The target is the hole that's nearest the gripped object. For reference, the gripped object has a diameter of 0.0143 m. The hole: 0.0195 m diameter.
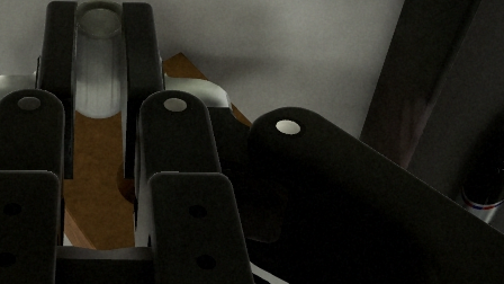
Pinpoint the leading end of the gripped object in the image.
[98, 97]
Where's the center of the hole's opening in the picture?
[150, 177]
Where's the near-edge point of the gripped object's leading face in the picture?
[100, 119]
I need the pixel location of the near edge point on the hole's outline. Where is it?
[155, 207]
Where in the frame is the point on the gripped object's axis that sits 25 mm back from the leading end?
[99, 27]
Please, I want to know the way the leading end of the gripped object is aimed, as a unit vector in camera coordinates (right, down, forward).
[-0.01, 0.65, 0.76]
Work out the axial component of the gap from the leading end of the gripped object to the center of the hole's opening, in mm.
31 mm
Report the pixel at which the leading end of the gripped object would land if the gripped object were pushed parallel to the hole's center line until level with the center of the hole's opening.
[109, 165]
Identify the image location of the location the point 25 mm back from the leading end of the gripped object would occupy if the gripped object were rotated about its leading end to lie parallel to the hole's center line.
[87, 28]
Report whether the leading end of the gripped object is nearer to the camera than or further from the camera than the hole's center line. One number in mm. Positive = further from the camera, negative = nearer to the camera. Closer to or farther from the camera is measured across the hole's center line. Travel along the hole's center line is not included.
+6
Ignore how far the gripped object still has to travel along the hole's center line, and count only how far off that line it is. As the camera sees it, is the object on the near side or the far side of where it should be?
the far side
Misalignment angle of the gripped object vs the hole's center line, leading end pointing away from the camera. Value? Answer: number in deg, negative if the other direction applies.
0
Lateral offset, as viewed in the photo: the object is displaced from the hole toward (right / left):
Left
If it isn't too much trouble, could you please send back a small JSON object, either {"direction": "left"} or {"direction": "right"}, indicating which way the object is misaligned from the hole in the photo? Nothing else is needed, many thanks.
{"direction": "left"}
